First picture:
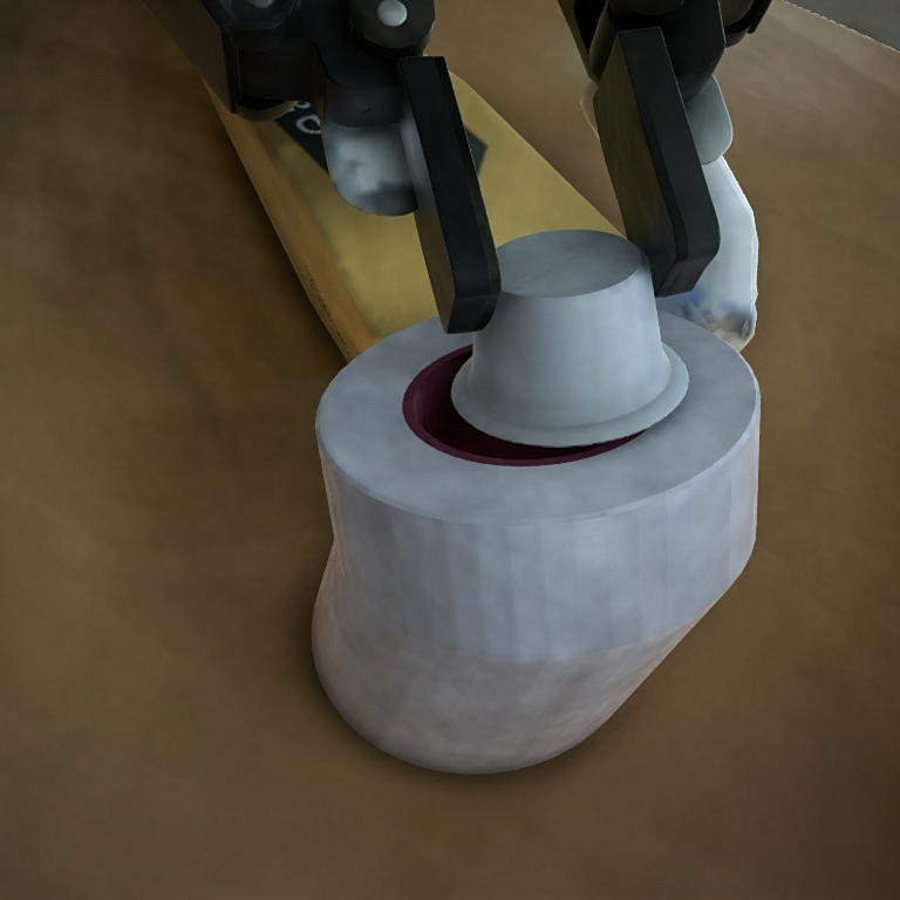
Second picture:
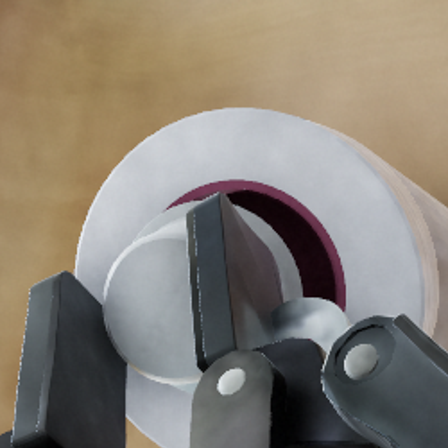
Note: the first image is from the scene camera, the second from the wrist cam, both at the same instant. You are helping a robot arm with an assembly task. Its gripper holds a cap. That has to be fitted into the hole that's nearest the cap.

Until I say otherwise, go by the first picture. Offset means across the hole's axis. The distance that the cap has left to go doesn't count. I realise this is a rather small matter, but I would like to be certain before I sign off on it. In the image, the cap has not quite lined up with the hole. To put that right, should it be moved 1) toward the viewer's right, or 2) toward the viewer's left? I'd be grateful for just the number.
2

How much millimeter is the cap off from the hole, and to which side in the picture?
5.8 mm to the right

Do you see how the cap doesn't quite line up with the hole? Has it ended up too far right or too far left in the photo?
It's ended up too far right.

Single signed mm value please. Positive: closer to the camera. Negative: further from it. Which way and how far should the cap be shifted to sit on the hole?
0.7
